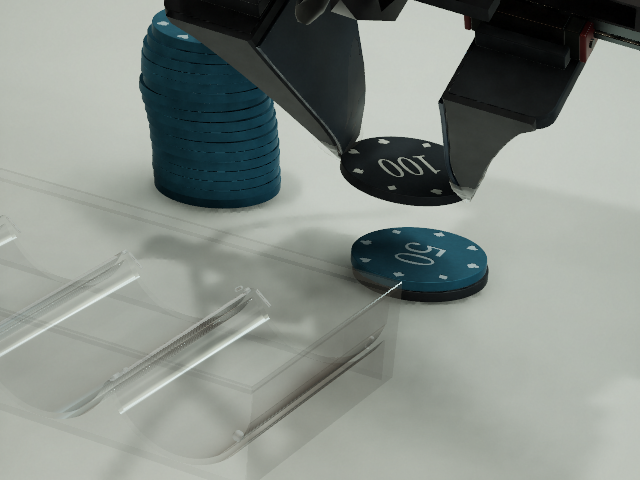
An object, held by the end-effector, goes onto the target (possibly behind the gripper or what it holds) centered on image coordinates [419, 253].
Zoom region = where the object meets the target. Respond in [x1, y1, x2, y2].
[250, 90, 540, 380]
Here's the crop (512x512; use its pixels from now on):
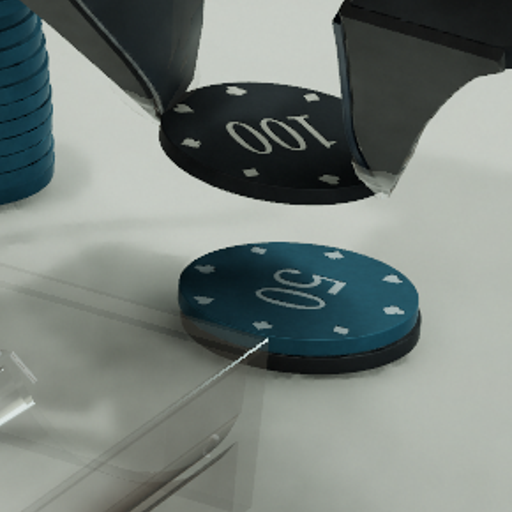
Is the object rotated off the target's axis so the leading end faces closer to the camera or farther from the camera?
Farther
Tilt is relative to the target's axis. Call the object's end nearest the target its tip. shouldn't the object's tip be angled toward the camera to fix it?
yes
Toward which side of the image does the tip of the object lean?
Left
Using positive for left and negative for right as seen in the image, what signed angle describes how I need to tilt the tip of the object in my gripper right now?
-4°
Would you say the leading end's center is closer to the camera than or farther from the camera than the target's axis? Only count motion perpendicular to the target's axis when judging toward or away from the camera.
Farther
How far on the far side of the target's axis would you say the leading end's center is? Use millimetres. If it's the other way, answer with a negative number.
1
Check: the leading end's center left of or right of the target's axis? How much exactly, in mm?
5 mm left
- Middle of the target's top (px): (298, 289)
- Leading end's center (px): (279, 150)
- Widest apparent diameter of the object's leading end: 244 px
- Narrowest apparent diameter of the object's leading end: 102 px
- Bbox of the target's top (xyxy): [178, 241, 418, 339]
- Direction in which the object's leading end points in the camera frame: [-0.12, 0.88, 0.45]
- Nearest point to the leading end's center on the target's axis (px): (309, 155)
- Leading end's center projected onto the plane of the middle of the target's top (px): (268, 283)
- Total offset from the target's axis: 5 mm
